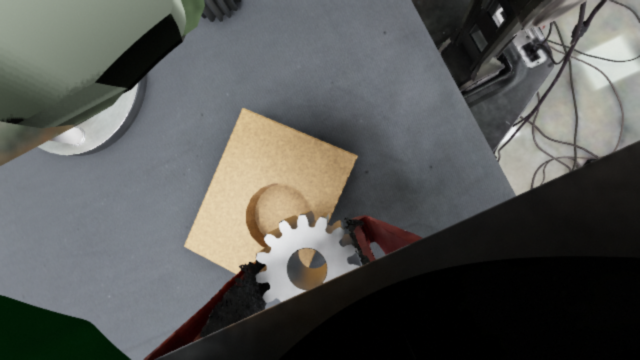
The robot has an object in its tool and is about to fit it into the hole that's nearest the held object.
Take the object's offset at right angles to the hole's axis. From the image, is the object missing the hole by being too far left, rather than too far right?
No
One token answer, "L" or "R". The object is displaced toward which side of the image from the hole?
R
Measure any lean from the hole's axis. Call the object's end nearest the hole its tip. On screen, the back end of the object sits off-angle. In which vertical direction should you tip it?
Down
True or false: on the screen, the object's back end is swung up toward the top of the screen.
True
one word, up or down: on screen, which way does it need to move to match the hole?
up
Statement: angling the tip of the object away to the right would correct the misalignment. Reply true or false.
true
